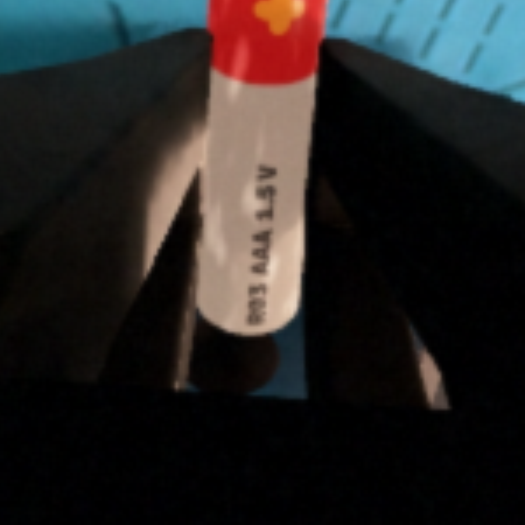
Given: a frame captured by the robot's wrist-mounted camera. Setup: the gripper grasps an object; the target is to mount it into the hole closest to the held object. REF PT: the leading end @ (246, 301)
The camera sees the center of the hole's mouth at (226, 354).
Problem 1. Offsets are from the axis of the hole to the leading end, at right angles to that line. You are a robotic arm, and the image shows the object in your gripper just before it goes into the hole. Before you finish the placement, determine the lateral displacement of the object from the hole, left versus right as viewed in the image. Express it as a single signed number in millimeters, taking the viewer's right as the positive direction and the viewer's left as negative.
+1.7 mm
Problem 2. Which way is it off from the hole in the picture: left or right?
Right
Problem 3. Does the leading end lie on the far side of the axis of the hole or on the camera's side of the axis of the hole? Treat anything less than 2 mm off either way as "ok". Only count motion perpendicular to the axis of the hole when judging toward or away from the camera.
camera's side
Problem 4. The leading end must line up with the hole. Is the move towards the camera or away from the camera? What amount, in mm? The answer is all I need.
4.7 mm away
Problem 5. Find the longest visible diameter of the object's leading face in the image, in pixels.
103
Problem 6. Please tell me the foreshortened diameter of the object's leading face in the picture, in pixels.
72
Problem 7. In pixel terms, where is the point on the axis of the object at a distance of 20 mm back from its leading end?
(258, 134)
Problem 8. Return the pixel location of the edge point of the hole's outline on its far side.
(229, 315)
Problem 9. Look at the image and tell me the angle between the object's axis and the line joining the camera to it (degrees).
48
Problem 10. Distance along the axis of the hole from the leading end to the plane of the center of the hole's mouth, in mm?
11.8 mm
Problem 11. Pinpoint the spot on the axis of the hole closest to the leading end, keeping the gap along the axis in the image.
(231, 268)
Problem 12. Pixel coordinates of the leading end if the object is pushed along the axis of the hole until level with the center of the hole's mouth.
(240, 388)
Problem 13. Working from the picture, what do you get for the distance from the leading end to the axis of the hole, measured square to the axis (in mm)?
5.0
